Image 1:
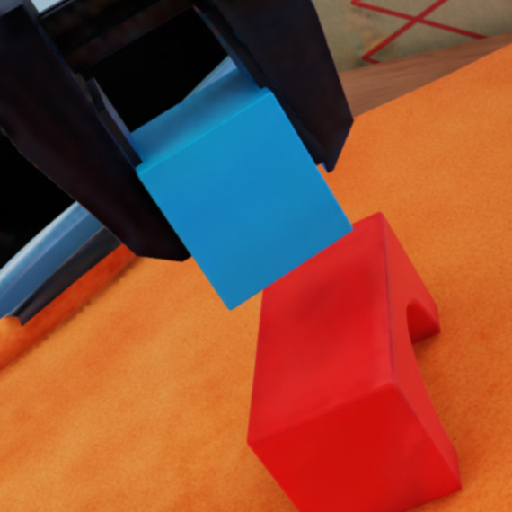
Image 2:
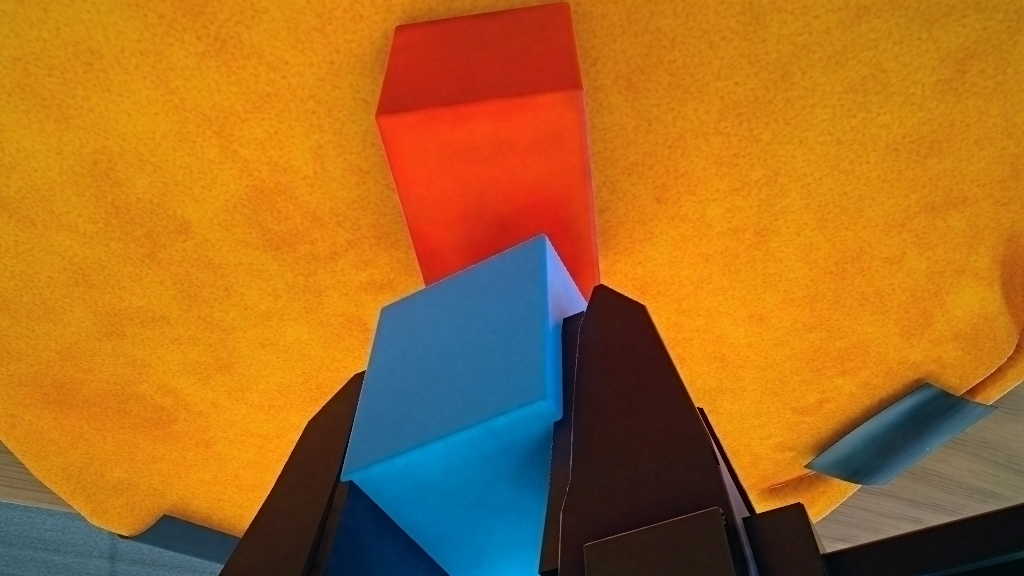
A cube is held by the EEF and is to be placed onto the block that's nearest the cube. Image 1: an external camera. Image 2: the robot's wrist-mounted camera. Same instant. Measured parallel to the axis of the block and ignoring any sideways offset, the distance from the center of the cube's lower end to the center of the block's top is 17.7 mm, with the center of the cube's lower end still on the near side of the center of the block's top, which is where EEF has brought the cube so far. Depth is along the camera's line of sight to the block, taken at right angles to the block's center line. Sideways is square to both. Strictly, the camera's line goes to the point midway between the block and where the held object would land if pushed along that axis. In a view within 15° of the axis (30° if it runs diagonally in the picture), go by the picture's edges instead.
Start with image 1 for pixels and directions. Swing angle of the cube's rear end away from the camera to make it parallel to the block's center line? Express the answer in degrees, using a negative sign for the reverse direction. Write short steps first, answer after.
If it were straight, the cube would be seen about 64° from end-on
It's seen about 69° from end-on
Its rear end leans 69 - 64 = 5° away from the camera, so its leading end points toward the camera
Final answer: -5
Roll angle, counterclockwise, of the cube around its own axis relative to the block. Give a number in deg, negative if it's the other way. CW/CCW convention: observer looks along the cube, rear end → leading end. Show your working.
Across its leading end, its midline runs from [216, 283] to [334, 208]
Matched to the block, that would run from [216, 273] to [337, 217]
So it's rolled about 20° counterclockwise
Final answer: 20
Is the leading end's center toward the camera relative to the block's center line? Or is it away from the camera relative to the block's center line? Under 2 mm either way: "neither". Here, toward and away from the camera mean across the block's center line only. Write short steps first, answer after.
Image 1: leading end at [276, 245], block at [320, 313]
Image 2: leading end at [509, 344], block at [508, 263]
Let g be the gap along the axis, d the offset away from image 1's camera, and s the offset to the right in image 1
s ≈ 0.0 mm
In image 1 it looks 15.2 mm out along the axis: 0.86 g + 0.51 d = 15.2
In image 2 it looks 11.6 mm out along the axis: 0.66 g - 0.67 d - 0.34 s = 11.6
Solving: g = 17.6 mm, d = 0.1 mm
Final answer: neither
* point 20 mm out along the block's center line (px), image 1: [269, 236]
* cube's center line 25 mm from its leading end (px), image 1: [206, 136]
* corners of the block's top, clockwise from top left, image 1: [264, 261], [381, 208], [393, 380], [243, 443]
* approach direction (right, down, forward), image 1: [0.43, 0.77, 0.47]
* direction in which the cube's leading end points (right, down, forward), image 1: [0.45, 0.81, 0.39]
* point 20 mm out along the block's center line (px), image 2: [509, 356]
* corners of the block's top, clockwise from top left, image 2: [372, 116], [585, 87], [609, 371], [453, 387]
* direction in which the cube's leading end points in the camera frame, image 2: [0.02, -0.62, 0.79]
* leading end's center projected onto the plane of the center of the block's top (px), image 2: [508, 263]
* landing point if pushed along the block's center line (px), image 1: [320, 313]
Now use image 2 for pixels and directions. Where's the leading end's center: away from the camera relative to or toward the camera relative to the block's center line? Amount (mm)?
0.0 mm
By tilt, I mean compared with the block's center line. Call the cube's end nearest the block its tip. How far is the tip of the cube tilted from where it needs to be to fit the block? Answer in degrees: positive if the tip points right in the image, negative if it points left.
+2°
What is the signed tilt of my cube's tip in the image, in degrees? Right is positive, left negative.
2°
